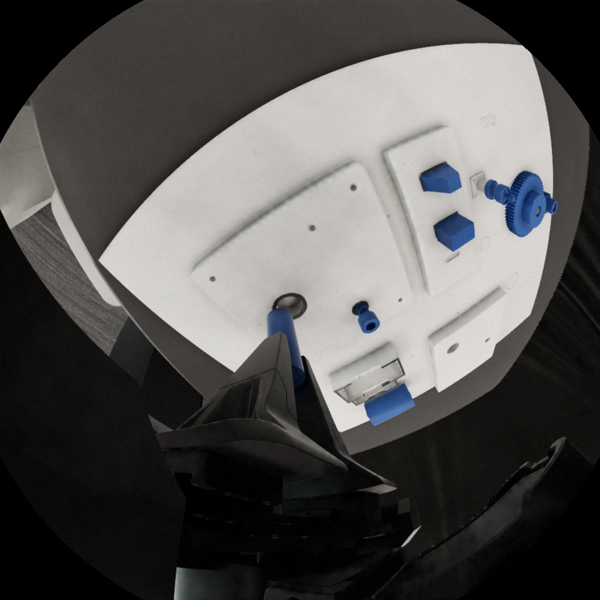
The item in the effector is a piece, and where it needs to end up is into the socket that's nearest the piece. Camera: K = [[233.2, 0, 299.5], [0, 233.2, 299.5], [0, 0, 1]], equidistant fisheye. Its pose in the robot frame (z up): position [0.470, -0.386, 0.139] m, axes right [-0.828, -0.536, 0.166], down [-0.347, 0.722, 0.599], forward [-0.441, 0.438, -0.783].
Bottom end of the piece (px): (279, 319)
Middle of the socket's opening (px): (289, 307)
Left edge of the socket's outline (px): (276, 310)
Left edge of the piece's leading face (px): (266, 321)
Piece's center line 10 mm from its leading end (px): (280, 328)
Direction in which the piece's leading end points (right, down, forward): [-0.14, -0.46, 0.87]
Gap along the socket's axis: 6.1 mm
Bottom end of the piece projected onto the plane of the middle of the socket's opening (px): (278, 312)

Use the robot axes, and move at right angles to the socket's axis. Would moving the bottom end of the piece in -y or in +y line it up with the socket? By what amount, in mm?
-y, 6.6 mm

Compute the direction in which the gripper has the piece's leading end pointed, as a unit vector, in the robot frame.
[-0.11, 0.12, -0.99]

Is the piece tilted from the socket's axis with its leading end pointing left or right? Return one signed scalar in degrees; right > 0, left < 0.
0

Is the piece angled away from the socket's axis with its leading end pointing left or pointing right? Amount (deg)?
0°

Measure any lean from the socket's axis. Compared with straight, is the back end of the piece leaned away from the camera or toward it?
Toward the camera

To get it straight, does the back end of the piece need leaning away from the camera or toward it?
Away from the camera

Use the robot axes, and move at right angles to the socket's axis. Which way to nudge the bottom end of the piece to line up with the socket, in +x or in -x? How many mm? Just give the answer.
-x, 4.4 mm

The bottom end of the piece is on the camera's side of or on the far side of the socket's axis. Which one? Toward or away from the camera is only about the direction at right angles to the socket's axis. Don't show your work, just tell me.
Far side

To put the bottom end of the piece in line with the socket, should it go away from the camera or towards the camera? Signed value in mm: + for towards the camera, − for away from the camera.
2.5

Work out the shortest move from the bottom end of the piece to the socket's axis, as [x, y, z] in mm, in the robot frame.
[-4.4, -6.6, 0.0]
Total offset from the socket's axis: 7.9 mm
